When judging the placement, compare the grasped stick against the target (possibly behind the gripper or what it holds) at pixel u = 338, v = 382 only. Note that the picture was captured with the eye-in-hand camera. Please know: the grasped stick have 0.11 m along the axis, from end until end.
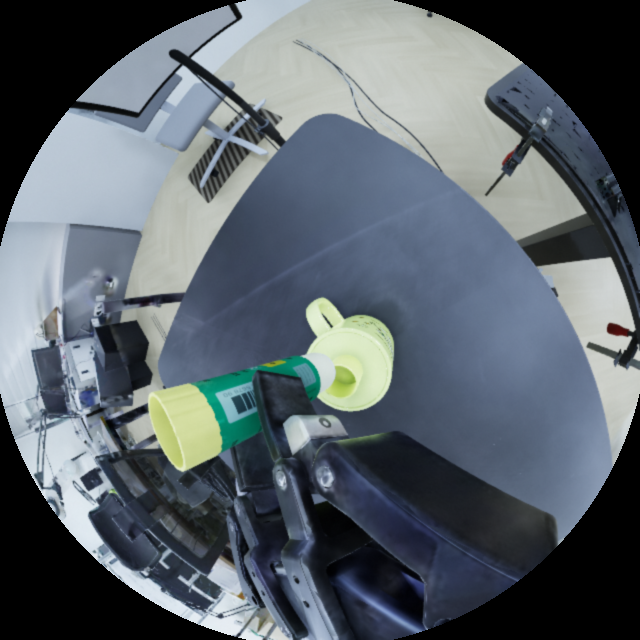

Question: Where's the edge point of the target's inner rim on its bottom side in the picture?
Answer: (338, 397)
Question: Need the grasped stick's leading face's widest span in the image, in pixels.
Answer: 36
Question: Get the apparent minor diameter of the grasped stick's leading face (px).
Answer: 30
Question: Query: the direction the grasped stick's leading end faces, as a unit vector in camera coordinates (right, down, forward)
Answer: [0.50, -0.04, 0.87]
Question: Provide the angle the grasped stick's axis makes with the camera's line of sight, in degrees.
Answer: 33.2
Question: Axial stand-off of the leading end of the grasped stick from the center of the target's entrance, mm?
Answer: 23.7 mm
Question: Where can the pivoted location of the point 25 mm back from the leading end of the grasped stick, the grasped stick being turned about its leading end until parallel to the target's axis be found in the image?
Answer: (306, 384)
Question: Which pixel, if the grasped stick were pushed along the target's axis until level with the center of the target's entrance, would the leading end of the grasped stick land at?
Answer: (329, 360)
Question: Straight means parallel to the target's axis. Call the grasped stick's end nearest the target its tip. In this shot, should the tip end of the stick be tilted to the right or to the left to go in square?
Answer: It should be tilted to the left.
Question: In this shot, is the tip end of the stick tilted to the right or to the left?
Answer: It's tilted to the right.
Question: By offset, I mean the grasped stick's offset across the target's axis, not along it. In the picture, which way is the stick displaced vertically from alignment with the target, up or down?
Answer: Up
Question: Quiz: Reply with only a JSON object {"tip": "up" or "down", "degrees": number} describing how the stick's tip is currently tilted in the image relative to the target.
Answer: {"tip": "down", "degrees": 4.3}
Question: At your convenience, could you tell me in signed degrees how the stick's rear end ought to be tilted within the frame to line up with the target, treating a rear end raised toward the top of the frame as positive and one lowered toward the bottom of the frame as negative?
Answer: -4.3°
